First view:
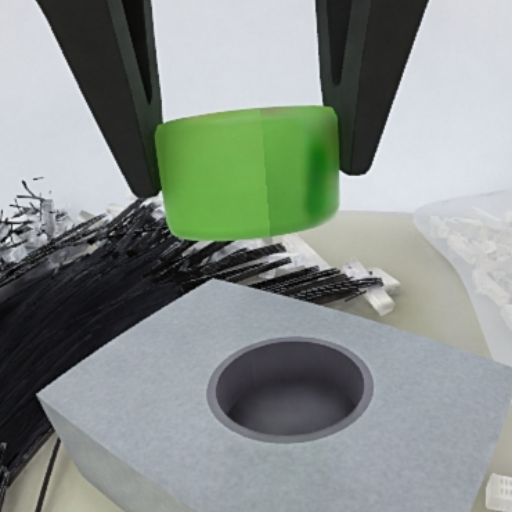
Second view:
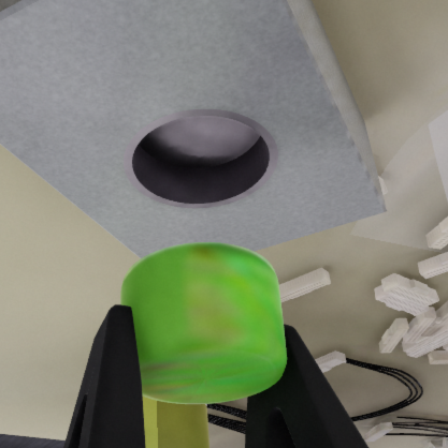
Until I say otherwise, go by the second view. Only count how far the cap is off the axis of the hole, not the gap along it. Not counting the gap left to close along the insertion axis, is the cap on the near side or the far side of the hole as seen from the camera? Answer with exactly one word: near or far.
near
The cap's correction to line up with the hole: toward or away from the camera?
Away
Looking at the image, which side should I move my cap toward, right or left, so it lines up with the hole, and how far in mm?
Right, 1.9 mm
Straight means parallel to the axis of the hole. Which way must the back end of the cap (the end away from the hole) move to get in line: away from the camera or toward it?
Away from the camera
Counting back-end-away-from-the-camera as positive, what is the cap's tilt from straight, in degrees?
-1.9 degrees
